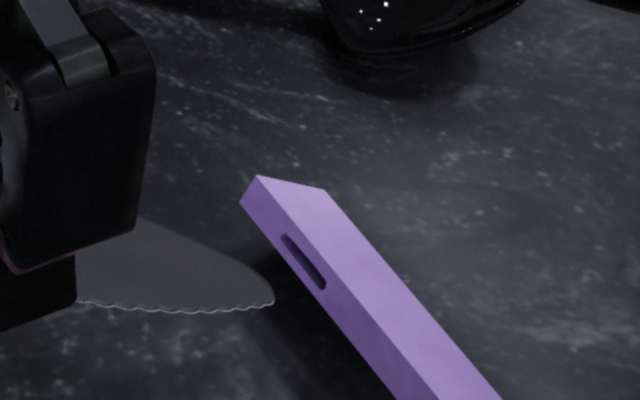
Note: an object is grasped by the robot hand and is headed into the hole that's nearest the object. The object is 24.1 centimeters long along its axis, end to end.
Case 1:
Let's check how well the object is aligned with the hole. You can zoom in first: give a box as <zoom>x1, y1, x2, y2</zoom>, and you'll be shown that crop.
<zoom>50, 100, 350, 400</zoom>
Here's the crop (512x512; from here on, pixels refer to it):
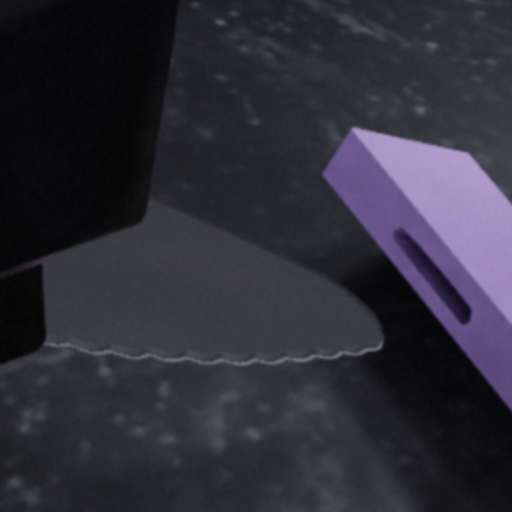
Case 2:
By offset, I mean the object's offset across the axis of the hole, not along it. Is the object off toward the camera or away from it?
away
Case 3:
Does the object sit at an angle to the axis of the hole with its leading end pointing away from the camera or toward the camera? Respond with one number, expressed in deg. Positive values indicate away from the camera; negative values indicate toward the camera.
-1
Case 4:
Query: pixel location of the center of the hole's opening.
(432, 274)
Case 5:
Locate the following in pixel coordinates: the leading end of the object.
(375, 315)
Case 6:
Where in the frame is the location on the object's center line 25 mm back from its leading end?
(265, 298)
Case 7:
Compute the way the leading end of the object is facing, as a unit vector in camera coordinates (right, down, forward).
[0.68, 0.14, 0.72]
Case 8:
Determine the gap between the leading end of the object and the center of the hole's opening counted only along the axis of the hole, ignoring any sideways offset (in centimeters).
0.9 cm
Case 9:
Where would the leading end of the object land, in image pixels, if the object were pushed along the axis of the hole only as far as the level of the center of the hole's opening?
(411, 321)
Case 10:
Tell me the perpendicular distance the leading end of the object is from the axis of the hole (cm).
0.9 cm
